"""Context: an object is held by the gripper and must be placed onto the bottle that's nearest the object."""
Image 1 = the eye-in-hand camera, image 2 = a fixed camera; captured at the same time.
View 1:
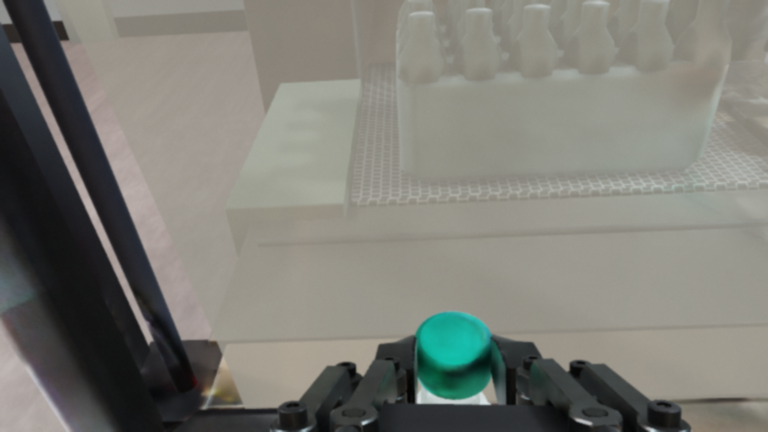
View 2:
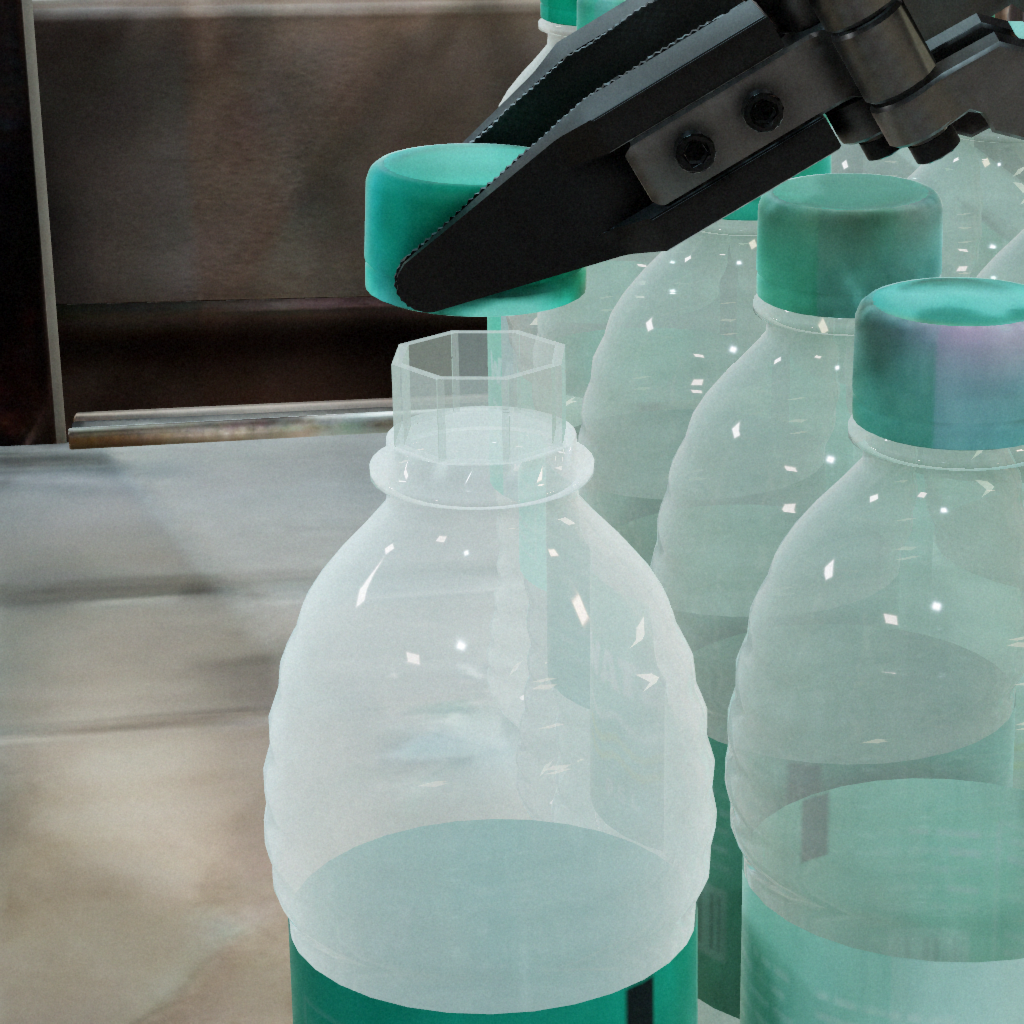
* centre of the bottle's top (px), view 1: (450, 383)
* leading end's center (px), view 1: (453, 367)
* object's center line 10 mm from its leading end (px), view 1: (453, 351)
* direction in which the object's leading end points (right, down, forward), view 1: [0.07, 0.80, 0.59]
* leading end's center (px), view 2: (475, 288)
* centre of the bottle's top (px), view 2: (479, 353)
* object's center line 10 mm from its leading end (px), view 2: (476, 218)
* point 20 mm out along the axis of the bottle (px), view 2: (475, 214)
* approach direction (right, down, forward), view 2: [0.02, 0.94, 0.34]
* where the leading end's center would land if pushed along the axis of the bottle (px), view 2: (477, 352)
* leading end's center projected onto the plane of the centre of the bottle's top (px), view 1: (453, 382)
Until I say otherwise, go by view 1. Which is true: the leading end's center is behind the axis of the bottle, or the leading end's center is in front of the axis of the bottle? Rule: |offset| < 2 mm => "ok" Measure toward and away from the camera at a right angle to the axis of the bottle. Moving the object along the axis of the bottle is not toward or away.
ok
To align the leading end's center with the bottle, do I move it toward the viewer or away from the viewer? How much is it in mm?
0.3 mm toward
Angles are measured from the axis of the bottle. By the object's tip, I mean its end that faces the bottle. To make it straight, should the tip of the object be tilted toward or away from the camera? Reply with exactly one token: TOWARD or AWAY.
TOWARD
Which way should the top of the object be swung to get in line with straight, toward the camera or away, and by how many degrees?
Away from the camera, 2°
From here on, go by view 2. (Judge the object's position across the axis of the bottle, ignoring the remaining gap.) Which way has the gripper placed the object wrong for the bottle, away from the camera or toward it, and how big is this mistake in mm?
Away from the camera, 0.9 mm.
